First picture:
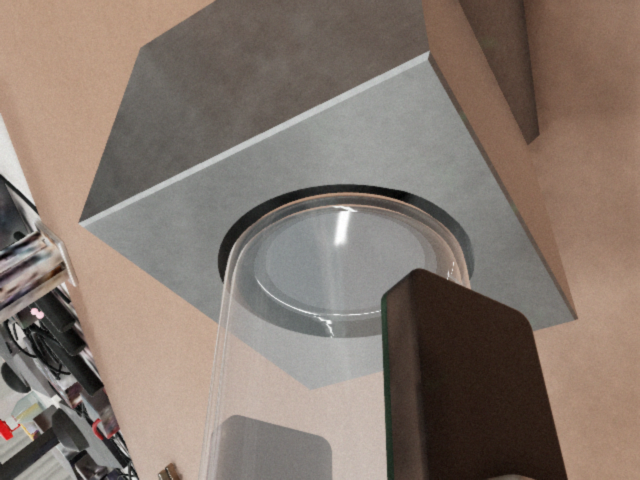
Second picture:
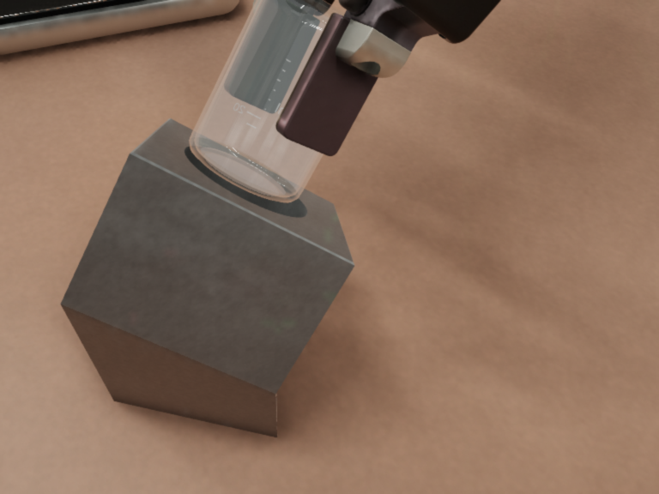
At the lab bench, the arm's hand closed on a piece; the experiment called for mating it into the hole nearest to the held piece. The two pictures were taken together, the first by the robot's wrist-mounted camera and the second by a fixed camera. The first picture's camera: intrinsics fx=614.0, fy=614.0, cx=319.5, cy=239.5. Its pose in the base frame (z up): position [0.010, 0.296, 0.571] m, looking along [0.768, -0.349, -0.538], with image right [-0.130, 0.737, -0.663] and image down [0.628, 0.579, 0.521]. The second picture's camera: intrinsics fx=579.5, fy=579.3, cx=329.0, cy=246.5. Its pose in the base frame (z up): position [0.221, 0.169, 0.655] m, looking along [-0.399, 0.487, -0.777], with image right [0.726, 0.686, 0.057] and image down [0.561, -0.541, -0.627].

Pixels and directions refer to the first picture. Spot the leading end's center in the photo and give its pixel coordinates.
(344, 263)

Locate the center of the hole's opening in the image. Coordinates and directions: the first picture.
(345, 272)

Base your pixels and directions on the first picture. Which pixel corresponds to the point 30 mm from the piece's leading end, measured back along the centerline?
(349, 417)

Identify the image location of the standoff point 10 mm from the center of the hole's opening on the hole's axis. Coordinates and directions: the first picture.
(345, 317)

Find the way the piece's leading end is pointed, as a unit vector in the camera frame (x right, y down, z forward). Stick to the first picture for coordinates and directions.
[0.00, -0.77, 0.64]

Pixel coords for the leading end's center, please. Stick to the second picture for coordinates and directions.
(241, 175)

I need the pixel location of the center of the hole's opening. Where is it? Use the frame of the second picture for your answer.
(248, 180)

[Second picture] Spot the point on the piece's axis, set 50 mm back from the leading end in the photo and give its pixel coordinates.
(309, 47)

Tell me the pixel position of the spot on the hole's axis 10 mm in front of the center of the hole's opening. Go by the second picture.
(260, 156)

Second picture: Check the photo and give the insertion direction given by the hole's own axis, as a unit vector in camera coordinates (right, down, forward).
[-0.49, 0.83, 0.27]

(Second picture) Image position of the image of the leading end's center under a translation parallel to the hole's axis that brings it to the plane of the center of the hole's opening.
(241, 176)

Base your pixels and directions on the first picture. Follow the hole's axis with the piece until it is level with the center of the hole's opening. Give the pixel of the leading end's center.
(344, 262)

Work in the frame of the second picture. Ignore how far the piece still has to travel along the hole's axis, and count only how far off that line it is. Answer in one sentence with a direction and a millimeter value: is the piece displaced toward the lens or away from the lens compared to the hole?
It is displaced 1 mm away from the lens.

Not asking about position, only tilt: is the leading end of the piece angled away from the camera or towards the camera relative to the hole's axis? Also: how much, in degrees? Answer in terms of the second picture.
towards, 1°
